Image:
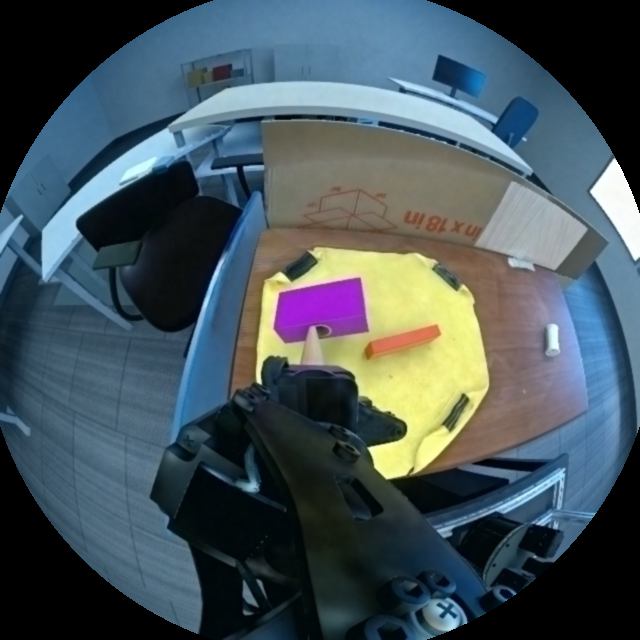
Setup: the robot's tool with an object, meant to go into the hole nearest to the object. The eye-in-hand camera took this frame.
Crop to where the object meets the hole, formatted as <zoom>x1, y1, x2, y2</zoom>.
<zoom>260, 270, 360, 370</zoom>
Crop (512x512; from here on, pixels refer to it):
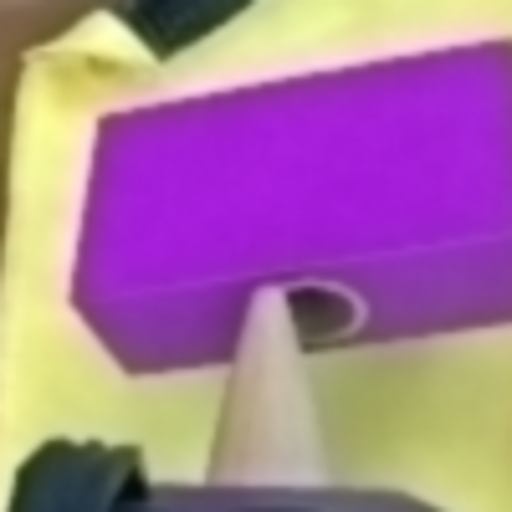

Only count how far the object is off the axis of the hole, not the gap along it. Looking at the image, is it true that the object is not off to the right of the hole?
Yes

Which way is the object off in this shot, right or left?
It's off to the left.

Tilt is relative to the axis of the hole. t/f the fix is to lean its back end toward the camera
true

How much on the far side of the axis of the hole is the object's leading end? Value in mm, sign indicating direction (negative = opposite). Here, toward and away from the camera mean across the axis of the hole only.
-7.9

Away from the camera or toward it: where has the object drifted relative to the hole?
Toward it
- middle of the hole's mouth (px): [310, 313]
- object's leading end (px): [269, 284]
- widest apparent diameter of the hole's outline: 91 px
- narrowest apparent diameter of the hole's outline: 50 px
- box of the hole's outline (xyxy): [265, 286, 356, 337]
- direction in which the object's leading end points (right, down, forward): [0.02, -0.95, 0.32]

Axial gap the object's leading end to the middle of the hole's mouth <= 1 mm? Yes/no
yes
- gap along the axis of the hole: 0.2 mm
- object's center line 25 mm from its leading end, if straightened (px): [263, 426]
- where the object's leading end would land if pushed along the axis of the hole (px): [269, 283]
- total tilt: 18°
